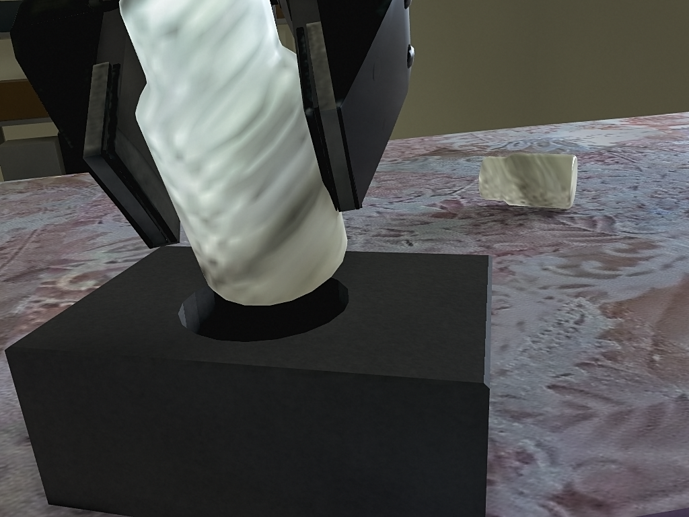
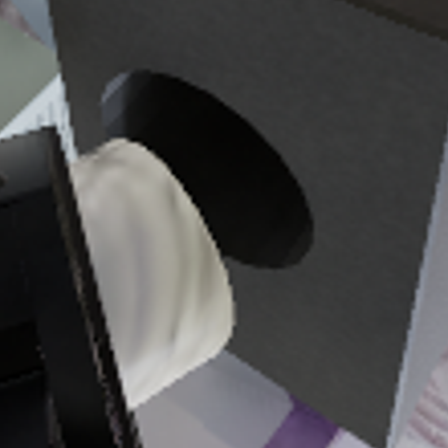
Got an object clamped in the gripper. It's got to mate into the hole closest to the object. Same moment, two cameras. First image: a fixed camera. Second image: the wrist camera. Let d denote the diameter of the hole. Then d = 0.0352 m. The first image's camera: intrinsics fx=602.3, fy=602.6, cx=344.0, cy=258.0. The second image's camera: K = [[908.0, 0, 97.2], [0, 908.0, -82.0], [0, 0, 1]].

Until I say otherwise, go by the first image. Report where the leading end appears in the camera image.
(278,260)

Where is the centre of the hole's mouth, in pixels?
(265,301)

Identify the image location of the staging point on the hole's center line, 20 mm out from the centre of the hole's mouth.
(255,208)

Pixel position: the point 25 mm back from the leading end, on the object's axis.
(244,155)

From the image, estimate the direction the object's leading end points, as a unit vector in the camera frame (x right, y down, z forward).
[0.17, 0.75, 0.64]

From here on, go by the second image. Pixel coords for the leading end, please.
(175,234)

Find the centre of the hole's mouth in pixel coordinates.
(199,171)

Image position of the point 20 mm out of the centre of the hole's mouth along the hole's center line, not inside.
(112,278)

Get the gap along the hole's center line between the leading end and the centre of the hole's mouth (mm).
9

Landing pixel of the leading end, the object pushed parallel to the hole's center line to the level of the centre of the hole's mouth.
(210,190)

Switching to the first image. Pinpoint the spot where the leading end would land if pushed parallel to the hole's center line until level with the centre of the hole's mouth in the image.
(281,298)

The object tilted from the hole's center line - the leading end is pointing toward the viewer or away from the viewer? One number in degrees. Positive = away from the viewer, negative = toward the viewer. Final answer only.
18

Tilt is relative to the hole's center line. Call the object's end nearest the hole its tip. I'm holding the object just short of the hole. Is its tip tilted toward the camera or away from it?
Away from the camera.

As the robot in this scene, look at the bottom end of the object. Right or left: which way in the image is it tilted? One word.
right

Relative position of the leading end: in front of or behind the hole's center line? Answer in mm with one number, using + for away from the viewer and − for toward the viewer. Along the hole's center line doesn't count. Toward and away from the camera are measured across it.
0
